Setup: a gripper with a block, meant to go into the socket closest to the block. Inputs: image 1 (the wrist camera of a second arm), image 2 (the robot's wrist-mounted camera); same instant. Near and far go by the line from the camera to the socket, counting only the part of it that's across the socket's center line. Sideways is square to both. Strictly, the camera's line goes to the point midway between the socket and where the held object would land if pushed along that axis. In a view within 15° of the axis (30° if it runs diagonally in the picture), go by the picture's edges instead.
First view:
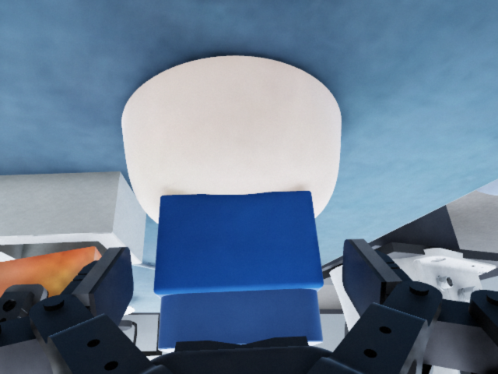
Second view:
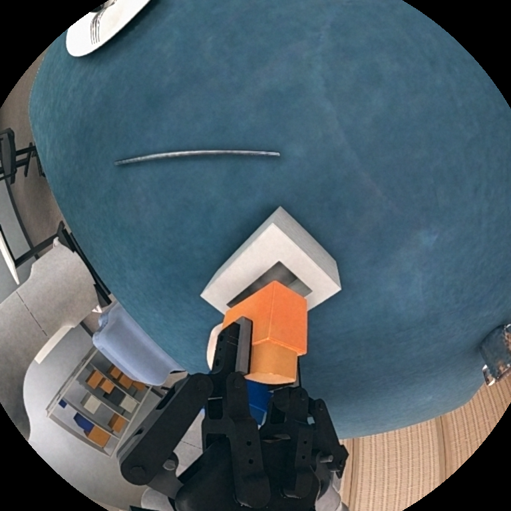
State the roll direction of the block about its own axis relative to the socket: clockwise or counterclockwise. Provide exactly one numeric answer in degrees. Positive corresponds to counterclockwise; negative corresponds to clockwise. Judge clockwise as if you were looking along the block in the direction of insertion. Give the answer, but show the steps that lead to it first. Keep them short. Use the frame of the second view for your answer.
Across its leading end, its midline runs from [246, 298] to [277, 314]
Matched to the socket, that would run from [246, 298] to [277, 314]
So it's rolled about 0°
Final answer: 0

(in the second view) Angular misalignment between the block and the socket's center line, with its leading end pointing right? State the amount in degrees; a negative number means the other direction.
-7

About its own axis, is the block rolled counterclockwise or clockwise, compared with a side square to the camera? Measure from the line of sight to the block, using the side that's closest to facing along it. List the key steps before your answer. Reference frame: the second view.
Across its leading end, its midline runs from [246, 298] to [277, 314]
Square to the camera, that would run from [243, 304] to [283, 309]
So it's rolled about 35° clockwise
Final answer: clockwise

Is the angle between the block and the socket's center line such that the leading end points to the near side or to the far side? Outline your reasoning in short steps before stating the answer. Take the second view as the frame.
If it were straight, the block would be seen about 45° from end-on
It's seen about 59° from end-on
Its back end leans 59 - 45 = 14° to the far side, so its leading end points to the near side
Final answer: near side

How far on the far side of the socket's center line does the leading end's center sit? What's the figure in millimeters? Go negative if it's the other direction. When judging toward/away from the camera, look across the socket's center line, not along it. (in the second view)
-0.2

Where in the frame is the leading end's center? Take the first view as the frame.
[54, 266]

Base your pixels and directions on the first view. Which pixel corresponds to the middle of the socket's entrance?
[56, 251]

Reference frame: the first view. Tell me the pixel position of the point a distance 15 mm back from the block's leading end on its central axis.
[50, 287]

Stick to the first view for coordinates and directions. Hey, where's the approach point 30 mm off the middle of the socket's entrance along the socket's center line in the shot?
[47, 298]

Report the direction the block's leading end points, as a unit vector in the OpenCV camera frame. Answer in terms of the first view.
[-0.19, -0.76, 0.63]

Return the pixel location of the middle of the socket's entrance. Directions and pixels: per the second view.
[266, 299]

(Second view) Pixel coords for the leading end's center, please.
[262, 307]

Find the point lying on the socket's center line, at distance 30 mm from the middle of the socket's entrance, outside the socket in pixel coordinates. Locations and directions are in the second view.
[257, 327]

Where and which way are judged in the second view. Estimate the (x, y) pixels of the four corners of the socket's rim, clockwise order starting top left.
[225, 304], [279, 260], [313, 291], [256, 327]

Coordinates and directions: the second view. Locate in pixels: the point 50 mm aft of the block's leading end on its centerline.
[253, 371]

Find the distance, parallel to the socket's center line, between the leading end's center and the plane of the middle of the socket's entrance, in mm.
9.7 mm

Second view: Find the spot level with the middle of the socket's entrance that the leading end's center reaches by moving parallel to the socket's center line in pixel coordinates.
[265, 298]

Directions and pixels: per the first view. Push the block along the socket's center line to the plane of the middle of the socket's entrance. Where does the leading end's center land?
[57, 251]

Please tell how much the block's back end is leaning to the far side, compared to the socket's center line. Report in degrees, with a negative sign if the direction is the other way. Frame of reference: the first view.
-15
